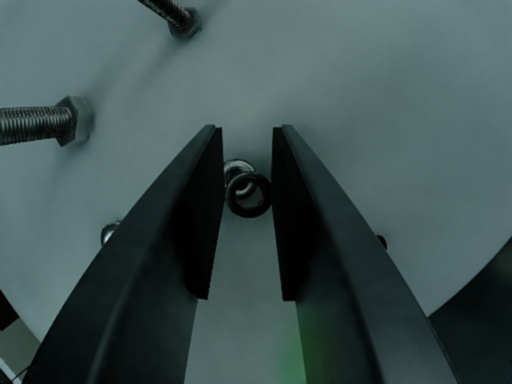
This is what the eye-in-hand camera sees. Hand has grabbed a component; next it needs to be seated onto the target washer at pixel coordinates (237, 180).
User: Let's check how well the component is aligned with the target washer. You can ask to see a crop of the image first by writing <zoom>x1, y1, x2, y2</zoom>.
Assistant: <zoom>190, 100, 340, 250</zoom>
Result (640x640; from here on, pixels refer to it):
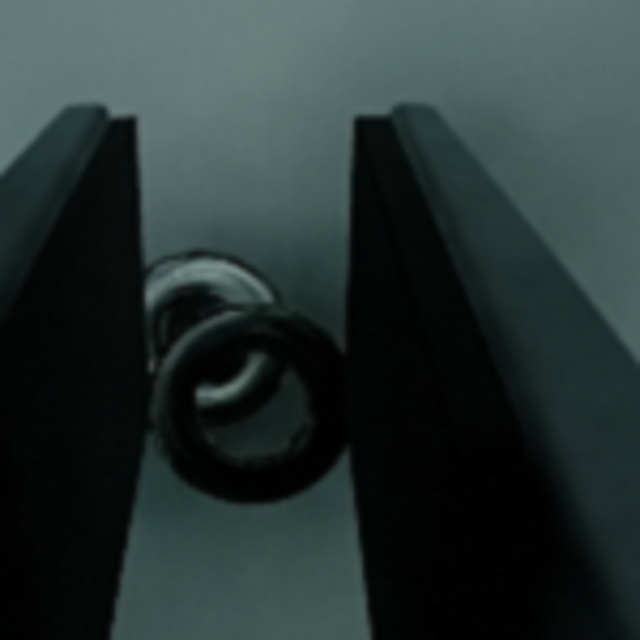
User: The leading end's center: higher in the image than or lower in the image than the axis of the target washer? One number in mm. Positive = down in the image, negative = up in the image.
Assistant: 2.6
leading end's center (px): (251, 402)
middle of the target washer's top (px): (200, 341)
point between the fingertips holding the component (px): (249, 267)
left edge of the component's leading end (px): (148, 402)
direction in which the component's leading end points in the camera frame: [-0.01, -0.25, 0.97]
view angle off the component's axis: 15°
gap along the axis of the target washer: 14.5 mm
